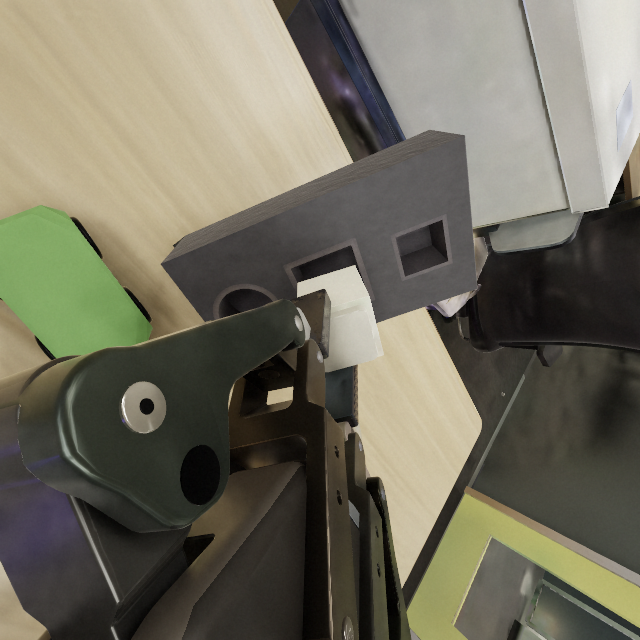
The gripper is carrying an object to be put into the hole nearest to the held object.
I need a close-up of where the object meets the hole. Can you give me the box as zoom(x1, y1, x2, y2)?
zoom(250, 200, 460, 410)
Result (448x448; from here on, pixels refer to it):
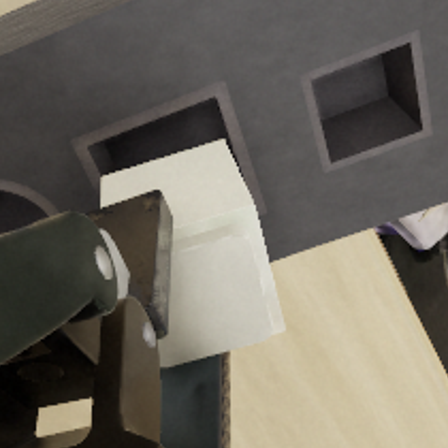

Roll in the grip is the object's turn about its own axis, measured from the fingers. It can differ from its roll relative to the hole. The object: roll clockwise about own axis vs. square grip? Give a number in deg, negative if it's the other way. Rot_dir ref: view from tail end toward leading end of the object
5.4

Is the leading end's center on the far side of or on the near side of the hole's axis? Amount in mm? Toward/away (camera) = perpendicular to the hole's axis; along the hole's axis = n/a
0 mm

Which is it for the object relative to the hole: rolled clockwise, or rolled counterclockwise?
Clockwise

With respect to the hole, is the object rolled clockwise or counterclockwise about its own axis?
Clockwise

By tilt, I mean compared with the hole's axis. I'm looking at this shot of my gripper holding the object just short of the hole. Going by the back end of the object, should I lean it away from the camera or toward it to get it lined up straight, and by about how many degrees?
Away from the camera, 5.8°

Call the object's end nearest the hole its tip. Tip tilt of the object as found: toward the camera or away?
As found, the tip is tilted 5.8° away from the camera.

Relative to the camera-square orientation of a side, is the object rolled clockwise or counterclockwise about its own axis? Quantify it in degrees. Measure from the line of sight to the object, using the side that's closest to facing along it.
4.9° counterclockwise
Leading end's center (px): [179, 212]
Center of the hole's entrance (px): [173, 178]
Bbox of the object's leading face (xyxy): [100, 138, 252, 279]
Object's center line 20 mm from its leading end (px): [187, 250]
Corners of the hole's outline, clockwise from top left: [86, 146], [215, 96], [253, 207], [136, 249]
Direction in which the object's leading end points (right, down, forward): [-0.05, -0.49, 0.87]
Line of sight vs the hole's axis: 28.9°
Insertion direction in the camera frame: [-0.06, -0.58, 0.82]
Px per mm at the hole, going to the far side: 3.1
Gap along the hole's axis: 18 mm
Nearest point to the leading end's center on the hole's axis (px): [179, 211]
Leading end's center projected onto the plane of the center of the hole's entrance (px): [172, 180]
